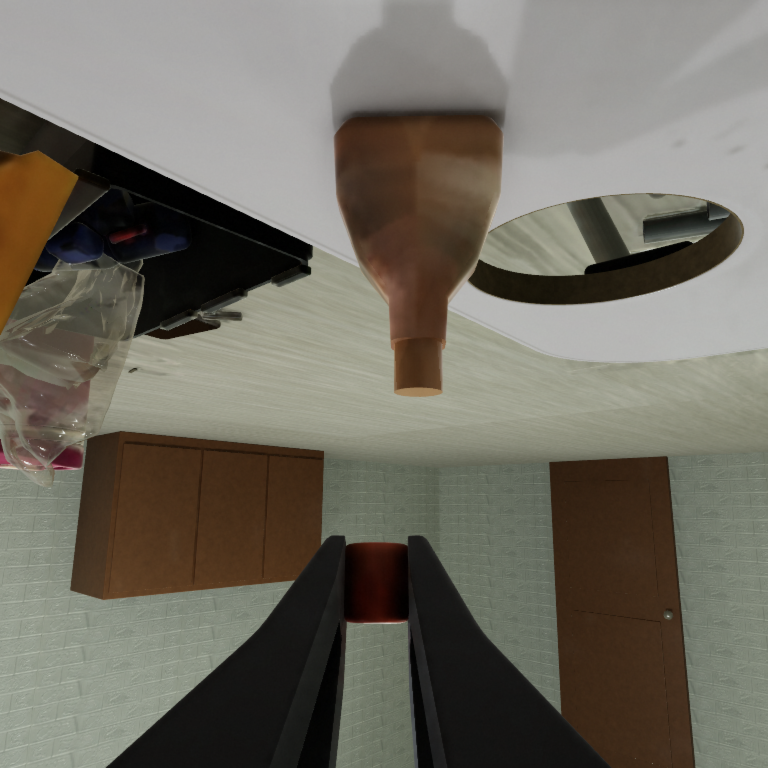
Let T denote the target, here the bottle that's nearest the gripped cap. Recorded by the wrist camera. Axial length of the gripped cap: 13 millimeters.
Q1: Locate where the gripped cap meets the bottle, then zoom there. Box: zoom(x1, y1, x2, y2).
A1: zoom(220, 310, 570, 660)
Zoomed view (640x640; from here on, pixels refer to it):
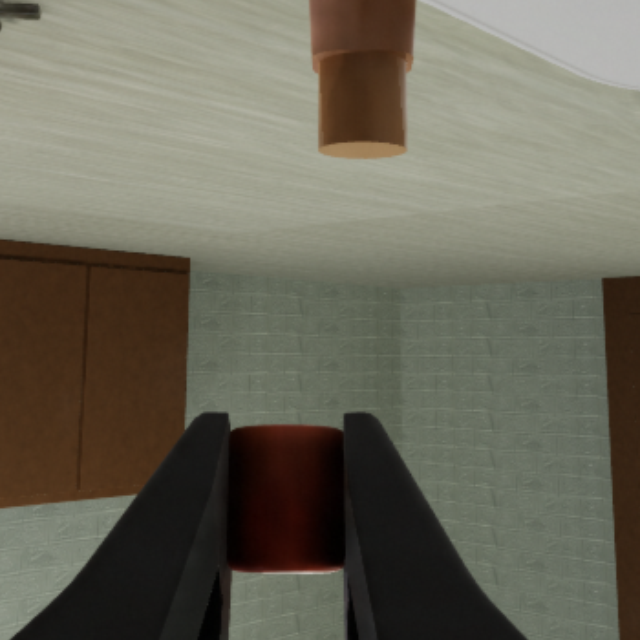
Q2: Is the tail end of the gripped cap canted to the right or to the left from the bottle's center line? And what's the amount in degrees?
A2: Right, 0.6 degrees
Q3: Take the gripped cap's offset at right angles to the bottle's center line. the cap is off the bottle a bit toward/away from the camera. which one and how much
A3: away, 3 mm
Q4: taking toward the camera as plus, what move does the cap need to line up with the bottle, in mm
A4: +3 mm
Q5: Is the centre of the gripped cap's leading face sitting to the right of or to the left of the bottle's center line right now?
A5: Left
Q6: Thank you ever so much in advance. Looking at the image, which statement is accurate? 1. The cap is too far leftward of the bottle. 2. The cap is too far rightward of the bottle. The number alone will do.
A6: 1
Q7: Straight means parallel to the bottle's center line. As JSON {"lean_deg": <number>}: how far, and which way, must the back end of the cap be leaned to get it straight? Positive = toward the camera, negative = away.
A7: {"lean_deg": -8.7}
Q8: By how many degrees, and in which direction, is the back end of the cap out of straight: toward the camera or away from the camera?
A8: 8.7°, toward the camera
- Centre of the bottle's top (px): (362, 150)
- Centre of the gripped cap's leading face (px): (287, 429)
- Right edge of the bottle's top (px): (407, 150)
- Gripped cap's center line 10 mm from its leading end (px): (286, 534)
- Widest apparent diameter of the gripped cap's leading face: 124 px
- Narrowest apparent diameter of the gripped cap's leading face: 12 px
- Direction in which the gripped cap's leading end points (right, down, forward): [0.00, -0.94, 0.35]
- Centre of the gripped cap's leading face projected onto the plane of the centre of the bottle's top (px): (290, 155)
